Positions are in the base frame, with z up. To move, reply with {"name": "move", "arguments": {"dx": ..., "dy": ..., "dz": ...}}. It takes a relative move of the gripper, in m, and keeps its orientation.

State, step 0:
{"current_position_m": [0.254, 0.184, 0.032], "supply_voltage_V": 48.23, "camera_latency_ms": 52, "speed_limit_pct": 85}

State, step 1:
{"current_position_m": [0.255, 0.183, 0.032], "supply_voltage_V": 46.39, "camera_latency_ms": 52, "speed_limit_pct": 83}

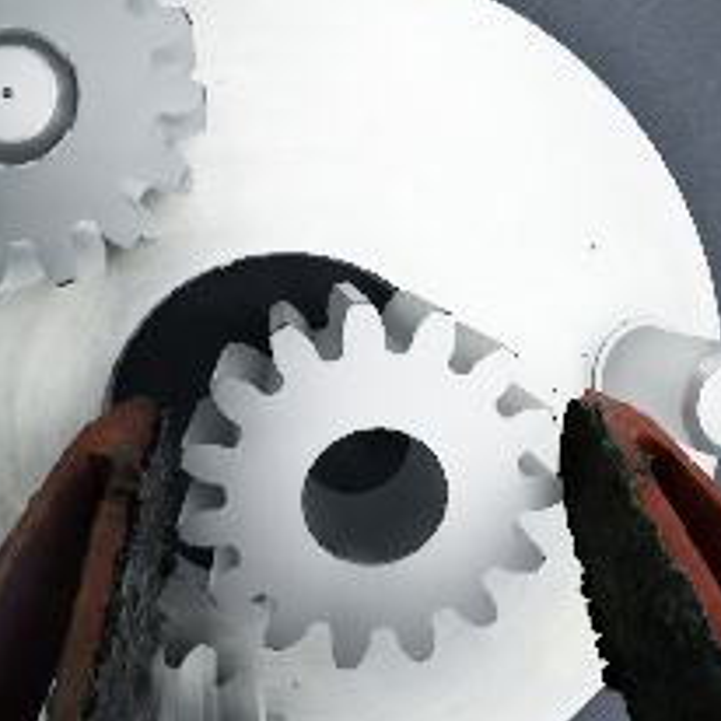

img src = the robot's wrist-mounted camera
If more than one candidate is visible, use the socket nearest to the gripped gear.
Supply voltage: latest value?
46.39 V

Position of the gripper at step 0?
[0.254, 0.184, 0.032]

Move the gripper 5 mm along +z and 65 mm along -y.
{"name": "move", "arguments": {"dx": 0.000, "dy": -0.065, "dz": 0.005}}
